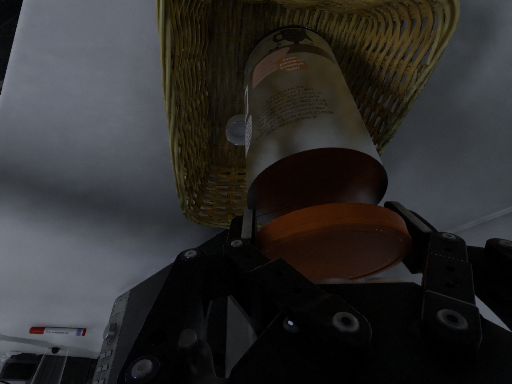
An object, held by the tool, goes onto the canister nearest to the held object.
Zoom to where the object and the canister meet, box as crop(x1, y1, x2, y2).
crop(140, 60, 430, 350)
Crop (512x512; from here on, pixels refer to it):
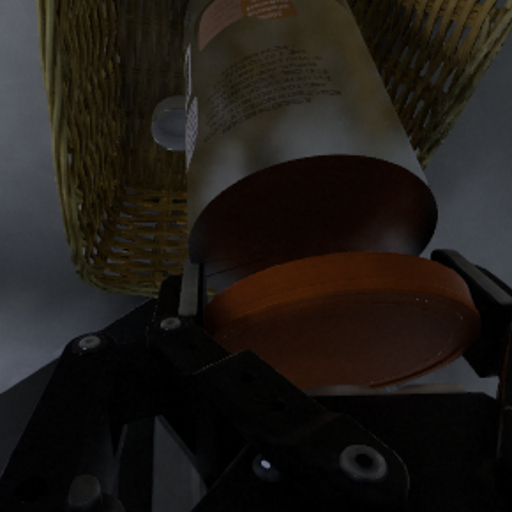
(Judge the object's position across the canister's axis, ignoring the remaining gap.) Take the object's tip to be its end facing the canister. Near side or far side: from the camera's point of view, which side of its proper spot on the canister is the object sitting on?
Far side
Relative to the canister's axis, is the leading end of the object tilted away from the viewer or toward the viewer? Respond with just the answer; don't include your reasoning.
toward
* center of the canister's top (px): (309, 245)
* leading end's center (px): (328, 323)
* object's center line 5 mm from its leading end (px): (331, 339)
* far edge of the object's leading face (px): (337, 367)
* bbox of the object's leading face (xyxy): [197, 251, 468, 370]
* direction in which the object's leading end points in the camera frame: [-0.03, -0.81, 0.59]
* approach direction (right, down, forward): [-0.04, -0.78, 0.62]
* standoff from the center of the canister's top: 20 mm
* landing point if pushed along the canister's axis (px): (316, 267)
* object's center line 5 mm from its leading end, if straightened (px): (331, 339)
